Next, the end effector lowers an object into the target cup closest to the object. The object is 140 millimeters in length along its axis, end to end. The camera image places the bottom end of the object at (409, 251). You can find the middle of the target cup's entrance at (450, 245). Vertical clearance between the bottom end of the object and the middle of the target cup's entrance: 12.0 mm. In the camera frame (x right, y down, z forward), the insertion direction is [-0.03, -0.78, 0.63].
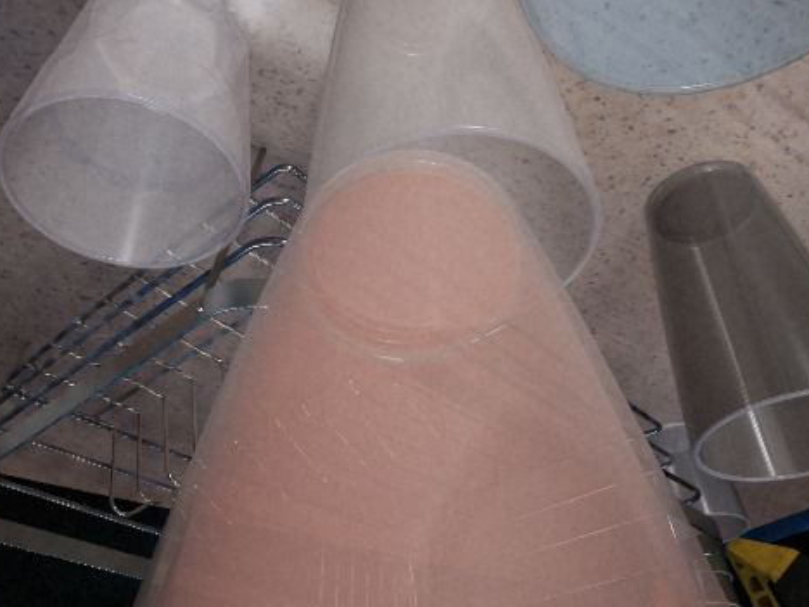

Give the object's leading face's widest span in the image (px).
229 px

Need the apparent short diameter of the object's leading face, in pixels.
195 px

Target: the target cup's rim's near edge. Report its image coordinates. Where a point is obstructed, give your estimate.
(445, 136)

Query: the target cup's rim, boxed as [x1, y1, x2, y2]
[309, 135, 593, 326]

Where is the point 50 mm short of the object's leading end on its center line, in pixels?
(415, 383)

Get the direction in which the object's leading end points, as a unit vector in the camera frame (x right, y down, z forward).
[0.00, -0.55, 0.83]

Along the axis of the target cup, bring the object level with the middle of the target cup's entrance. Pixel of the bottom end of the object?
(407, 217)

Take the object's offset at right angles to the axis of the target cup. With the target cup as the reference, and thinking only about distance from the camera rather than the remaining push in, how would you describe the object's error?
Closer to the camera than the target

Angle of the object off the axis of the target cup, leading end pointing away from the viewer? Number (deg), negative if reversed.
17
